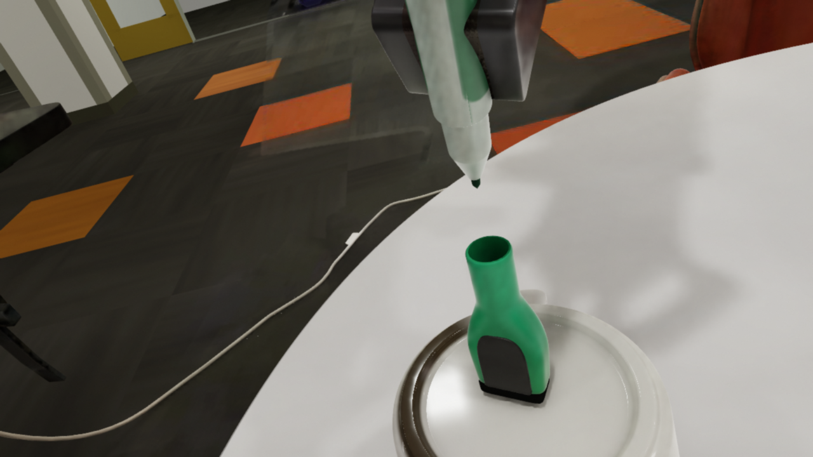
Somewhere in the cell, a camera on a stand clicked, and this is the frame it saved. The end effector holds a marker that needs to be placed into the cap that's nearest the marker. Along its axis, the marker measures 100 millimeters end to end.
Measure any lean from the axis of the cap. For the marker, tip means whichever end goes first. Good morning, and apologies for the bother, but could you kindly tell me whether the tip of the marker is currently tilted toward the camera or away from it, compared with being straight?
Away
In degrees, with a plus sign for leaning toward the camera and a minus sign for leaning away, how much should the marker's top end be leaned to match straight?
-23.7°
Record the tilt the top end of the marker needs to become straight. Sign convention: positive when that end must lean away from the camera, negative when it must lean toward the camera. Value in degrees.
23.7°
